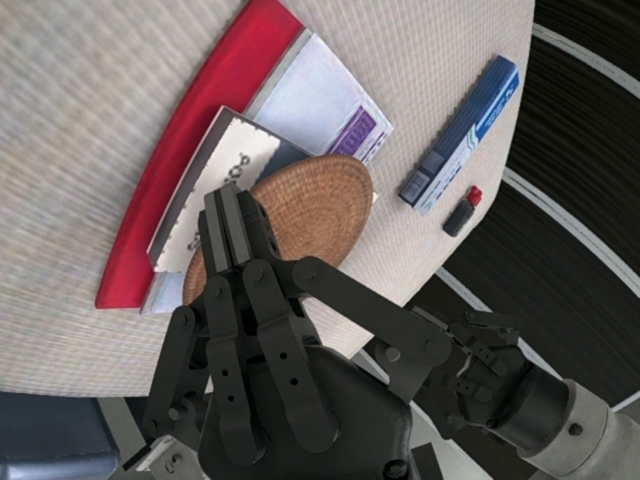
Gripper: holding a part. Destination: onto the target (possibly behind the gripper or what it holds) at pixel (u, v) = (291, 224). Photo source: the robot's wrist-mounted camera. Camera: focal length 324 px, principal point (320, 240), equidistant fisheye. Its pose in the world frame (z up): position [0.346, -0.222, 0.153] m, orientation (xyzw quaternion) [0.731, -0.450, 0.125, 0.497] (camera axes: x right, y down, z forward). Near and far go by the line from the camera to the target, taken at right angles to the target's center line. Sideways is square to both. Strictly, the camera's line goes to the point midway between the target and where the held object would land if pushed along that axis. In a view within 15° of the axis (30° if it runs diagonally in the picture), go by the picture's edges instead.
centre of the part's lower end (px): (287, 253)
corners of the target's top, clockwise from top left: (235, 115), (379, 195), (318, 277), (152, 272)
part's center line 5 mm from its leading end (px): (292, 258)
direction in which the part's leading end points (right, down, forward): [-0.65, -0.63, 0.42]
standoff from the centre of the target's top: 10 mm
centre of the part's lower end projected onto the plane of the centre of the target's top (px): (279, 244)
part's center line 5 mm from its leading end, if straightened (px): (291, 258)
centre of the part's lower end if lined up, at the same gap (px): (299, 232)

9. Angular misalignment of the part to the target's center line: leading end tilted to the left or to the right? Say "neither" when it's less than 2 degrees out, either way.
neither

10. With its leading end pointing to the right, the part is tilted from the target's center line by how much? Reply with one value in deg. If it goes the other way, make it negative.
-0.6

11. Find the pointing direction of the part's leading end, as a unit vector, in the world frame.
[0.01, 0.06, -1.00]

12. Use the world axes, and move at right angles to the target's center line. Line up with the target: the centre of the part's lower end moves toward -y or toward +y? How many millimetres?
+y, 3 mm

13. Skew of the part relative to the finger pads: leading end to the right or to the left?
left

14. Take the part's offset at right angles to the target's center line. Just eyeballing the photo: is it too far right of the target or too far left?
It's too far left.

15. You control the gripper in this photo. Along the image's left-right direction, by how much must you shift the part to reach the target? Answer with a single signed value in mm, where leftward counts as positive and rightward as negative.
-16 mm

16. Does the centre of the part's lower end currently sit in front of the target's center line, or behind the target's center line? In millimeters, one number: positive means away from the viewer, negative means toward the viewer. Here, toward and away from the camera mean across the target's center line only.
9

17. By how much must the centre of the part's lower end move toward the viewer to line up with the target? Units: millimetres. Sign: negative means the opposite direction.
9

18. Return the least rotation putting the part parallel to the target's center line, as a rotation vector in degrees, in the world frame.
[-3, 1, 0]

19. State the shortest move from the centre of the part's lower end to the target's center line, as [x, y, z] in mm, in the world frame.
[18.1, 2.5, 0.0]

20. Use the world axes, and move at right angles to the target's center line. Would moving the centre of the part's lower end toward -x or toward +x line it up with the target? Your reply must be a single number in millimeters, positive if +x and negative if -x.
18

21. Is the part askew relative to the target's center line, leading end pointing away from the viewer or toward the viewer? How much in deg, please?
toward, 3.2 degrees
